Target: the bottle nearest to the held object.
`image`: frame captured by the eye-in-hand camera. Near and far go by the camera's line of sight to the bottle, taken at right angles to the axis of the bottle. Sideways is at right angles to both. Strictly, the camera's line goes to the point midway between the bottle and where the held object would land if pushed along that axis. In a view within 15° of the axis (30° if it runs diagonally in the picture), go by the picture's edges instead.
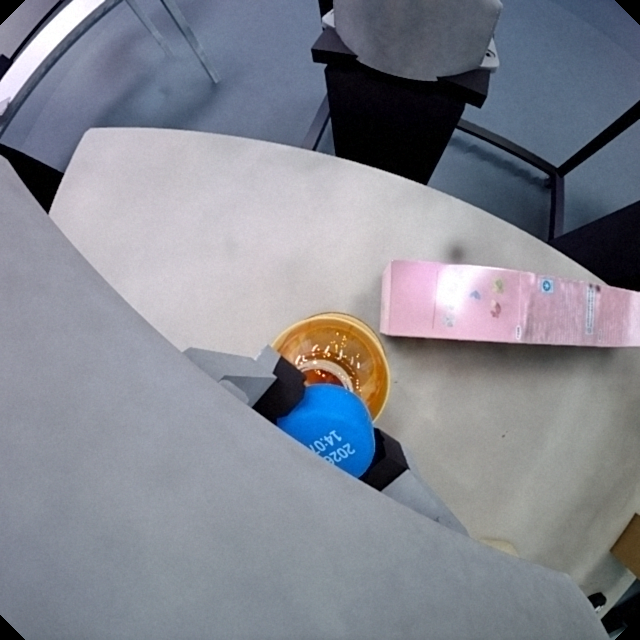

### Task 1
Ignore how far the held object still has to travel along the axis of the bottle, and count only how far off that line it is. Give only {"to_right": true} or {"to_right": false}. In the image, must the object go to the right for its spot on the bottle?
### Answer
{"to_right": false}
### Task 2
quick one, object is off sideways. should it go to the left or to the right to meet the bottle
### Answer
to the left
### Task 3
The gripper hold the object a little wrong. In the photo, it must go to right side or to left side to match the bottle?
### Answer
Left side
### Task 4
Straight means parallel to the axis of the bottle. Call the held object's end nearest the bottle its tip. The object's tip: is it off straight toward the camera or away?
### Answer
Toward, by 13°.
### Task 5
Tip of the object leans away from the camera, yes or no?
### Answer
No
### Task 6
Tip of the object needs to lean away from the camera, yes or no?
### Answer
Yes
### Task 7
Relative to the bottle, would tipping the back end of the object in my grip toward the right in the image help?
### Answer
No
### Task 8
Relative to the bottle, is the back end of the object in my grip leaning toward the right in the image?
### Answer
Yes
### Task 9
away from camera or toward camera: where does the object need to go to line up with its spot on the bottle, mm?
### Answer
toward camera, 1.8 mm
